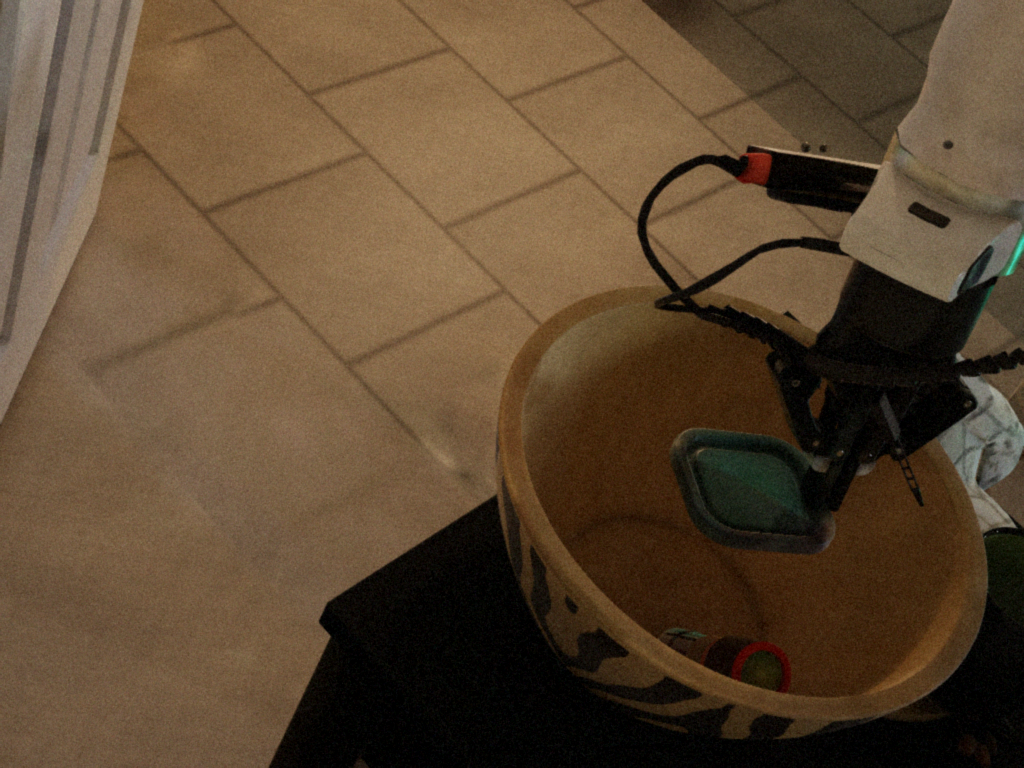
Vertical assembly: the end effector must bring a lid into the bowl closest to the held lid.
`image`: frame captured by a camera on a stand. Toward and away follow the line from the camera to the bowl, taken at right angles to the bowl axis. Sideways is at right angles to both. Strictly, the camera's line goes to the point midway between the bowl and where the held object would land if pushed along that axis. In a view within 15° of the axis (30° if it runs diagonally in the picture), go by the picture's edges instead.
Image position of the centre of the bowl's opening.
(708, 541)
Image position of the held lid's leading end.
(749, 493)
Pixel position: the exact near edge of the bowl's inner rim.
(615, 669)
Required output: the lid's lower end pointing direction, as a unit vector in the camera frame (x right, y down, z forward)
[-0.29, 0.73, 0.62]
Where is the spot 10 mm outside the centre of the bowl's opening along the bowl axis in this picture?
(715, 532)
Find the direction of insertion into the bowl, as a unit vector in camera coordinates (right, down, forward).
[-0.33, 0.63, 0.70]
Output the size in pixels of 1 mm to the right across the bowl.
1.7
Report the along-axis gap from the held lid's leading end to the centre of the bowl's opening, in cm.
5.12 cm
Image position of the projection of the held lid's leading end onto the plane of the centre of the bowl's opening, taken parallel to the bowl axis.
(714, 542)
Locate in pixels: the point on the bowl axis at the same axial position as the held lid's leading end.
(744, 492)
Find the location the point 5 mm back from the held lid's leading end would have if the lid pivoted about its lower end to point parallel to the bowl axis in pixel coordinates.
(753, 488)
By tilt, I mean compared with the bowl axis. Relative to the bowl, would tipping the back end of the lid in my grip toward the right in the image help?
Yes
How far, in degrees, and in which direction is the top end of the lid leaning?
5° to the left
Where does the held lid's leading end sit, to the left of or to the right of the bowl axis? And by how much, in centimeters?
right, 0.31 cm
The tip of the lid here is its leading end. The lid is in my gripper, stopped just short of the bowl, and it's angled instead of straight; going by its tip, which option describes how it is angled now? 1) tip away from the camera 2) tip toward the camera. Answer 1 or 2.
2
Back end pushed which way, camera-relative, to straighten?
Toward the camera.
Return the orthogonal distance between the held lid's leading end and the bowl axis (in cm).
0.34 cm
